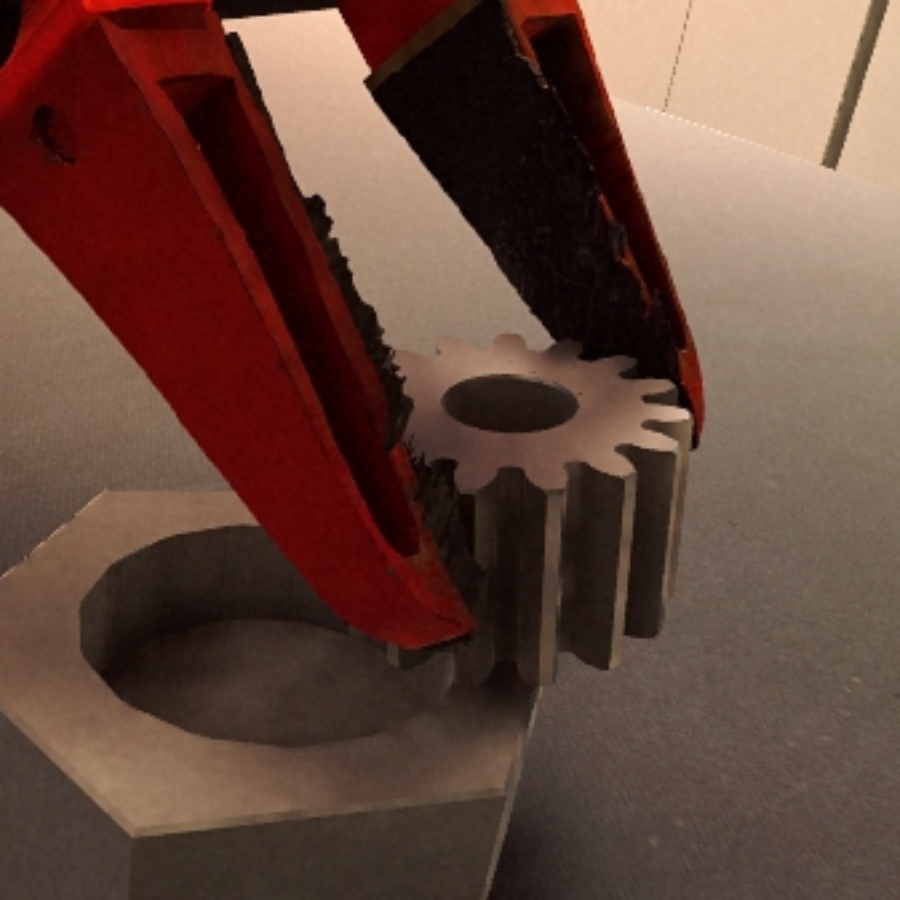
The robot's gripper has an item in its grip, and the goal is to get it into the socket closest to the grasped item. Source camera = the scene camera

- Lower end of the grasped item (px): (505, 583)
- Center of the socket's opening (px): (281, 621)
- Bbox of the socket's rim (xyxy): [79, 525, 465, 747]
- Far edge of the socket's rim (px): (312, 529)
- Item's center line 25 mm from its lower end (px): (510, 404)
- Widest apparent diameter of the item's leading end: 336 px
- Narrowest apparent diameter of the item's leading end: 192 px
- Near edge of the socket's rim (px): (240, 744)
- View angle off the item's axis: 56 deg
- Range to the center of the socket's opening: 14.5 cm
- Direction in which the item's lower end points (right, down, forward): [-0.07, 0.88, 0.48]
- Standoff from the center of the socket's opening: 4.2 mm
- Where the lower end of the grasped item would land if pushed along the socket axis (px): (498, 611)
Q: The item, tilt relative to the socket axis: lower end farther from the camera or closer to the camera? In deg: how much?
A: Farther, 2 deg
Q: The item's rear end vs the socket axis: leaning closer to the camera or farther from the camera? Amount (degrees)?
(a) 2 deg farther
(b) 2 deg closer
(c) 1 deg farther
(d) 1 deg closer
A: b
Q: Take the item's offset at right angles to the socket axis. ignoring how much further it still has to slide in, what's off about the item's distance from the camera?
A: it's too far
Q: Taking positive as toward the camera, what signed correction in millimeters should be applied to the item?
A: +9.5 mm
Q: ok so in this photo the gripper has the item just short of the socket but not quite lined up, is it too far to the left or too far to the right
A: too far to the right
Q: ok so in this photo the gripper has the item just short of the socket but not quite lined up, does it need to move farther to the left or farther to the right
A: farther to the left
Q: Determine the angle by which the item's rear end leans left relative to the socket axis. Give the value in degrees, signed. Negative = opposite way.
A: 9
